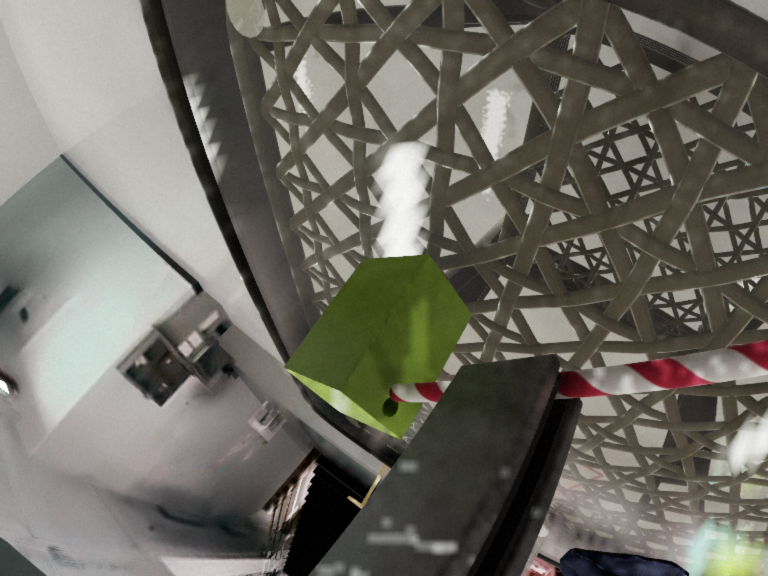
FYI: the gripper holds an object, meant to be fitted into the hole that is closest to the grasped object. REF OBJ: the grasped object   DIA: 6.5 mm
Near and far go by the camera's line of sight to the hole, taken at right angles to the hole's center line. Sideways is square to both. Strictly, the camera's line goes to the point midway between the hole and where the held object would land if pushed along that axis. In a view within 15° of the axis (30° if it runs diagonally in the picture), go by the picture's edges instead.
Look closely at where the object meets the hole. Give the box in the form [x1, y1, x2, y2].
[340, 330, 440, 430]
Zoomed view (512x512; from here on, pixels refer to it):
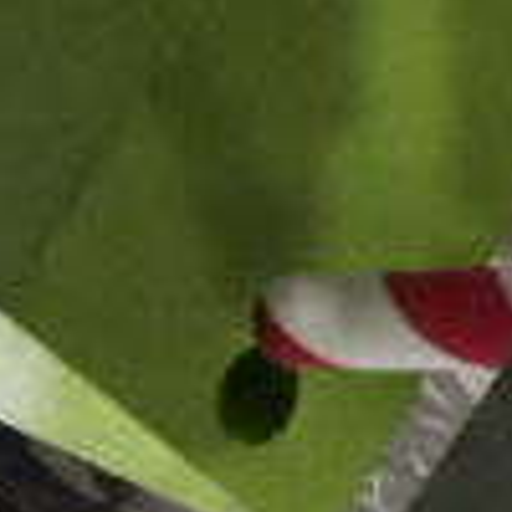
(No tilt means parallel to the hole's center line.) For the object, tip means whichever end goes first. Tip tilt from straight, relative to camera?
8° away from the camera.
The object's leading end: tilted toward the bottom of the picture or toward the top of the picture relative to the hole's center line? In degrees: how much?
Down, 11 degrees
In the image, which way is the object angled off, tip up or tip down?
Tip down
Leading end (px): (290, 321)
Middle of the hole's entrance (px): (259, 394)
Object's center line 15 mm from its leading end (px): (434, 319)
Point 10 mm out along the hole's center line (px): (356, 429)
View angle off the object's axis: 38 degrees
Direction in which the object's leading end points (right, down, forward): [-0.59, 0.21, 0.78]
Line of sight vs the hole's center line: 44 degrees
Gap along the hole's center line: 1.7 mm
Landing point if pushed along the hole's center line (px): (274, 316)
